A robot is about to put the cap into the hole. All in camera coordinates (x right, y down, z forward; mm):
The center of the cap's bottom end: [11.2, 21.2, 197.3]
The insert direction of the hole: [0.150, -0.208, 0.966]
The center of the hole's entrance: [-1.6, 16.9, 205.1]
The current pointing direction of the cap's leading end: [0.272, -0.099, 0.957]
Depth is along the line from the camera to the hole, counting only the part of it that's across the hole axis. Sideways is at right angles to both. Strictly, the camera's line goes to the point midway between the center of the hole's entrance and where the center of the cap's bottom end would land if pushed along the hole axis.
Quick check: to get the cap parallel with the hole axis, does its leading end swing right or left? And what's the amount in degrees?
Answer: 9° left
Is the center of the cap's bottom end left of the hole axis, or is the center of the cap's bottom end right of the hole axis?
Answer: Right
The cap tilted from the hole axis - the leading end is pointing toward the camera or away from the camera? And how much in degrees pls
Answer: 3° away
